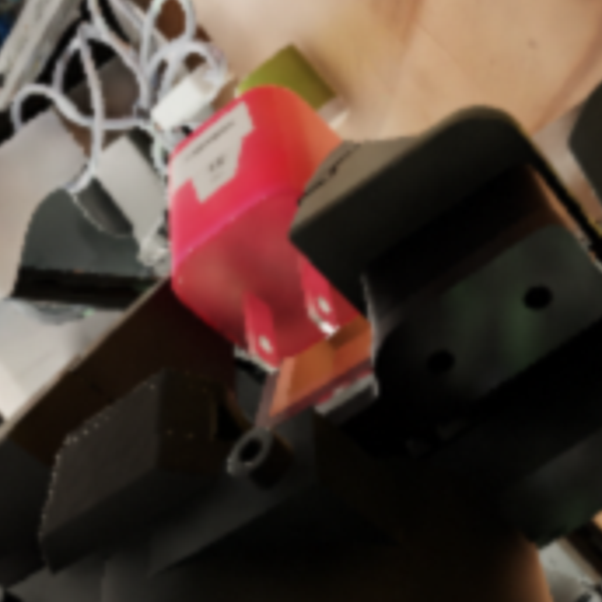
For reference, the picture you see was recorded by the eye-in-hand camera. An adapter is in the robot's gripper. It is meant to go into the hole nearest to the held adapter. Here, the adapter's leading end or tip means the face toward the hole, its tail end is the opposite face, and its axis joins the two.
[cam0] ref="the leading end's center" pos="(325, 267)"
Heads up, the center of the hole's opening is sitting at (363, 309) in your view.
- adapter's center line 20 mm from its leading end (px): (261, 209)
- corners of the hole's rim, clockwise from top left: (305, 313), (430, 230), (436, 303), (286, 398)
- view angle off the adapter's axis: 56 degrees
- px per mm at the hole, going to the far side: 1.6
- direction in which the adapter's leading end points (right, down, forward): [0.64, 0.63, 0.45]
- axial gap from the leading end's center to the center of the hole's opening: 10.6 mm
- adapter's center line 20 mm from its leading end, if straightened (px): (265, 190)
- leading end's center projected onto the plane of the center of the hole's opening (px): (356, 306)

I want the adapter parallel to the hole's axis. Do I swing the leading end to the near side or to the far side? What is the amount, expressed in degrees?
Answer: near side, 20 degrees

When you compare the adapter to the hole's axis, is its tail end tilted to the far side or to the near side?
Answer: near side

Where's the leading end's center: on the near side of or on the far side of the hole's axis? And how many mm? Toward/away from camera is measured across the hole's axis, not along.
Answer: Can't tell exactly from this view: somewhere between 2.0 mm to the near side and 8.0 mm to the far side. I'd look again from closer, or from another side.

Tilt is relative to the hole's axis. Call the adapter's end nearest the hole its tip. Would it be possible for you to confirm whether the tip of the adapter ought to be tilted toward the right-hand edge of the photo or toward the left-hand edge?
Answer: It ought to be tilted toward the left-hand edge.

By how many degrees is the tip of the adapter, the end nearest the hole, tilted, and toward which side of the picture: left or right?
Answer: 8° to the right
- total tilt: 21 degrees
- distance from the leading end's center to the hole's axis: 4.5 mm
